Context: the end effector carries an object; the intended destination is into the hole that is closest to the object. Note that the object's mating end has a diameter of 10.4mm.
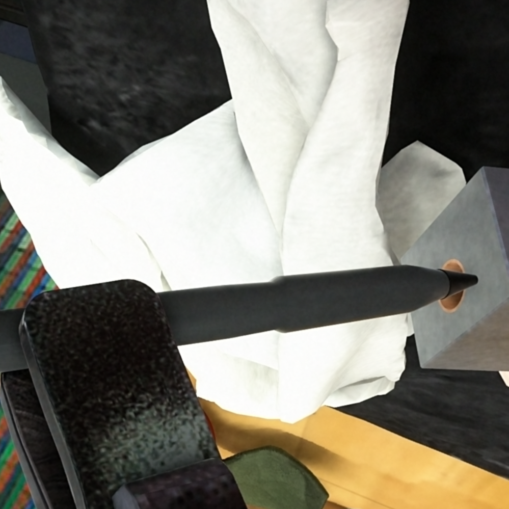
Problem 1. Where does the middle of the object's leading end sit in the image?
x=474, y=279

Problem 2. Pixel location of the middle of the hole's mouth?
x=450, y=285

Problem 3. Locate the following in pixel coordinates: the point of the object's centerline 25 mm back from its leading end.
x=382, y=291

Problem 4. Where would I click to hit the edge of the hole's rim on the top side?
x=453, y=262

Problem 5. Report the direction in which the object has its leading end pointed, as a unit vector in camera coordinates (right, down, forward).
[0.91, -0.12, 0.40]

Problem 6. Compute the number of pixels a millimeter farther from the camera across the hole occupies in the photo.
2.1

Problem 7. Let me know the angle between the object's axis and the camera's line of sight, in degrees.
44

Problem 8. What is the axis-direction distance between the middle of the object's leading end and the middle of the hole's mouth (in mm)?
8

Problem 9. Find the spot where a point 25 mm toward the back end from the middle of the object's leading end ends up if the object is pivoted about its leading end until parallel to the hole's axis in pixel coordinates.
x=366, y=272

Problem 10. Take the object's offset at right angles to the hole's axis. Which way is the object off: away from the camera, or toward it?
toward

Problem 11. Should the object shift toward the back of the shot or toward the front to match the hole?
Toward the back

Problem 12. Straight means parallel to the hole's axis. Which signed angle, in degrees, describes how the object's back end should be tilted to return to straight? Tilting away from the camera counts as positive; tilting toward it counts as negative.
+14°

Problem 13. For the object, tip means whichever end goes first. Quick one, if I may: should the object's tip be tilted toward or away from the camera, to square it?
Toward

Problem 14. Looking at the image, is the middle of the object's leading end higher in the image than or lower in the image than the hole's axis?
higher

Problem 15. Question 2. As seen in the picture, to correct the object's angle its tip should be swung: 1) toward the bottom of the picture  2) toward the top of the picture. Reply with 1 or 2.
1

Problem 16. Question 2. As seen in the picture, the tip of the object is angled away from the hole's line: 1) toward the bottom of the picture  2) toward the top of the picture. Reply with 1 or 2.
2
